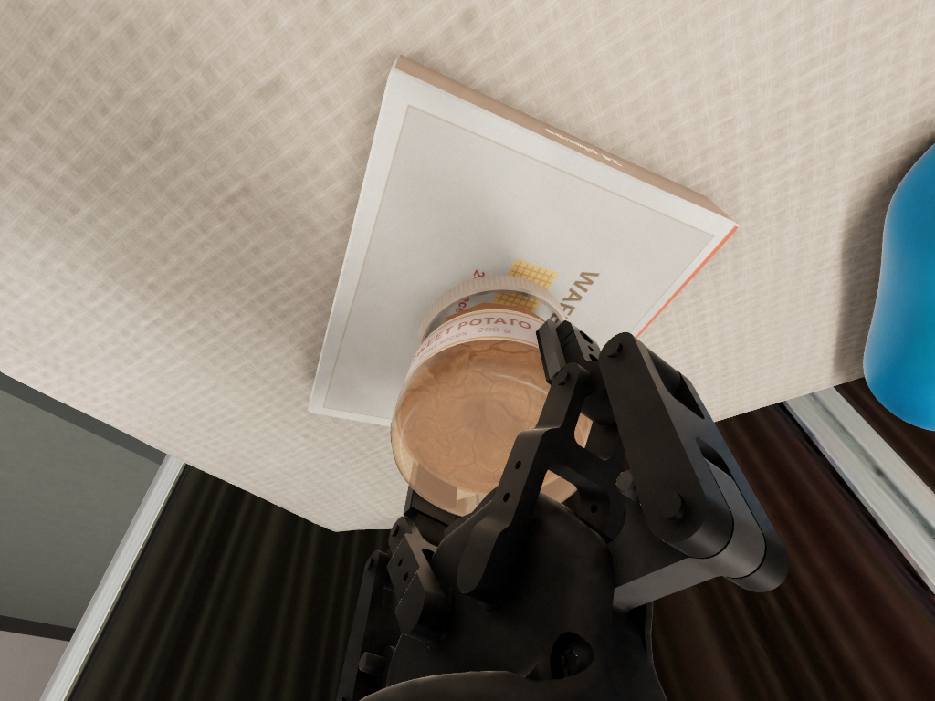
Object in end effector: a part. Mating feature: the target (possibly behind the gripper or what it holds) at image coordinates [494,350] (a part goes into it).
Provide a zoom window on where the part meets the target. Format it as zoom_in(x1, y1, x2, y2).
zoom_in(300, 190, 630, 520)
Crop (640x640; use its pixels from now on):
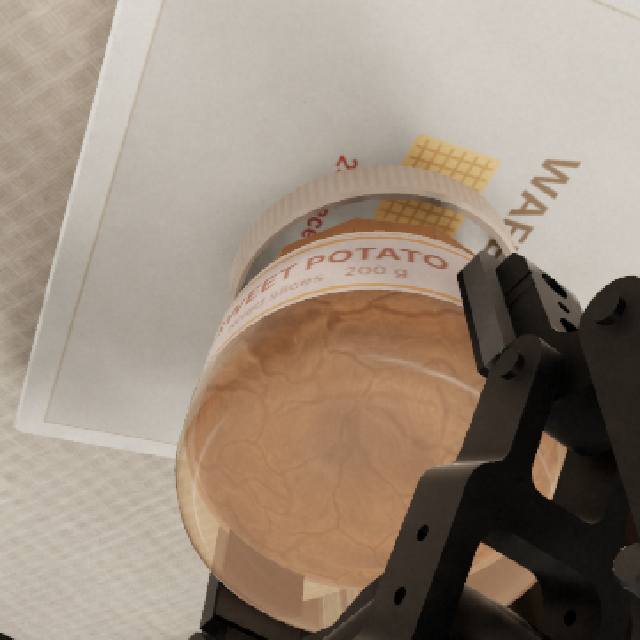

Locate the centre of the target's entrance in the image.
[376, 311]

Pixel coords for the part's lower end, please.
[378, 348]

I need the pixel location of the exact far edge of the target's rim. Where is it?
[388, 399]

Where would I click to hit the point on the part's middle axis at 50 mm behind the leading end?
[371, 474]

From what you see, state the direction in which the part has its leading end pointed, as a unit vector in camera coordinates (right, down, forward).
[0.09, -0.50, 0.86]

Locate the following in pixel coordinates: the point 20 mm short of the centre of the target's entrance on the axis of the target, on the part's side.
[384, 364]

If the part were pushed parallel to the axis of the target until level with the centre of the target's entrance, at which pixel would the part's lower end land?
[373, 312]

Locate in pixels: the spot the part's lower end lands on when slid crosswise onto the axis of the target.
[381, 347]

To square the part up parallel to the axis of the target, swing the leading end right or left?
Left

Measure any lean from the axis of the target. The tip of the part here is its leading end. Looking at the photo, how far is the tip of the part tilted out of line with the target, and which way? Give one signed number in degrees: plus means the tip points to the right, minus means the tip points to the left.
6°

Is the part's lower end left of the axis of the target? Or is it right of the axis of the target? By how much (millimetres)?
Left, 1 mm

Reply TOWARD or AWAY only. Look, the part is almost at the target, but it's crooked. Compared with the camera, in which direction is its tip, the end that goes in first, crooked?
AWAY

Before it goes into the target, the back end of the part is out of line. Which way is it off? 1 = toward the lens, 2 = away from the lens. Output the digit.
1
